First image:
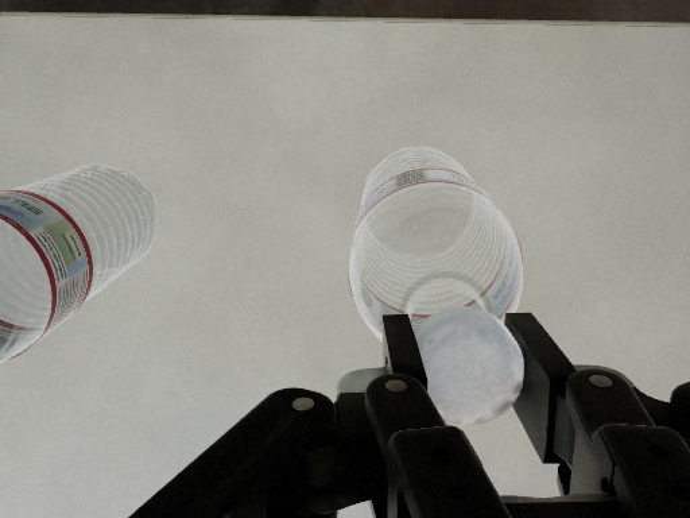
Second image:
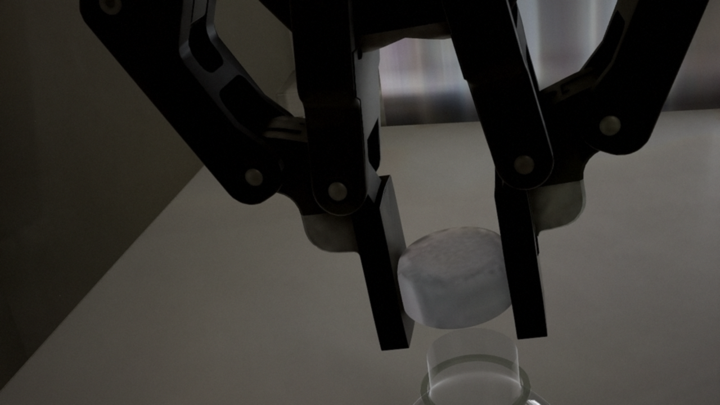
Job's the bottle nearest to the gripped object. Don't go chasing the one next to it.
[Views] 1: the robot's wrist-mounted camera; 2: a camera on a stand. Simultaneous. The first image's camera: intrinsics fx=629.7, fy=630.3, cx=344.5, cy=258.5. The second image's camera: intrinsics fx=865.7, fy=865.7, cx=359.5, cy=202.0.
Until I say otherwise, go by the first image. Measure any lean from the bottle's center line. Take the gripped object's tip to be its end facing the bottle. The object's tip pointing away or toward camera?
away
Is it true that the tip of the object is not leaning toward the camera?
Yes
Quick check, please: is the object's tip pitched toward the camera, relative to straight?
No
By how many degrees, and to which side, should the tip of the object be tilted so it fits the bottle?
6° to the right
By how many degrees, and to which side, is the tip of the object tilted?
6° to the left
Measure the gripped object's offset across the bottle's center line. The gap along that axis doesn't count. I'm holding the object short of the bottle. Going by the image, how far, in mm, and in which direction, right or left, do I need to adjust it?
1.1 mm, left
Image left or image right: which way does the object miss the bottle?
Image right
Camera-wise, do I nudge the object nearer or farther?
nearer
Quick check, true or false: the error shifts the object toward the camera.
False
